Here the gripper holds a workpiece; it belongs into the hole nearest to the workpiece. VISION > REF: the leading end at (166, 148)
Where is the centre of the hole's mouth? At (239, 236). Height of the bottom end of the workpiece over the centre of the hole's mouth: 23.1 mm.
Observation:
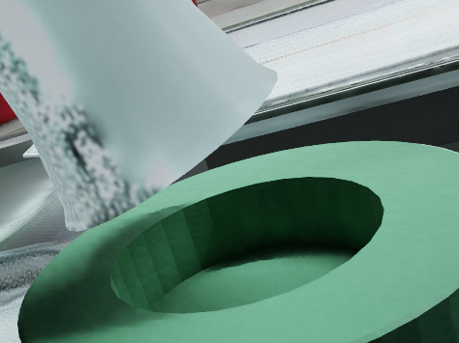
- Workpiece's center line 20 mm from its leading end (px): (116, 79)

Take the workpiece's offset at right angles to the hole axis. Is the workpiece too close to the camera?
No.

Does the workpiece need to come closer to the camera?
Yes.

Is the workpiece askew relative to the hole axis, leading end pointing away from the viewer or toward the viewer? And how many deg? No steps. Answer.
3° toward

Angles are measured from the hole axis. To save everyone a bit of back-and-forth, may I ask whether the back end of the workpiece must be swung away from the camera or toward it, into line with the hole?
Toward
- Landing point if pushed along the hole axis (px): (194, 232)
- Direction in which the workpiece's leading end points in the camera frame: [0.59, 0.74, 0.32]
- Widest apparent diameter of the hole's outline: 283 px
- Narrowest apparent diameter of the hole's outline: 115 px

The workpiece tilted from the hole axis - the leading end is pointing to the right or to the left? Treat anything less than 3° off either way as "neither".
Right
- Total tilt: 18°
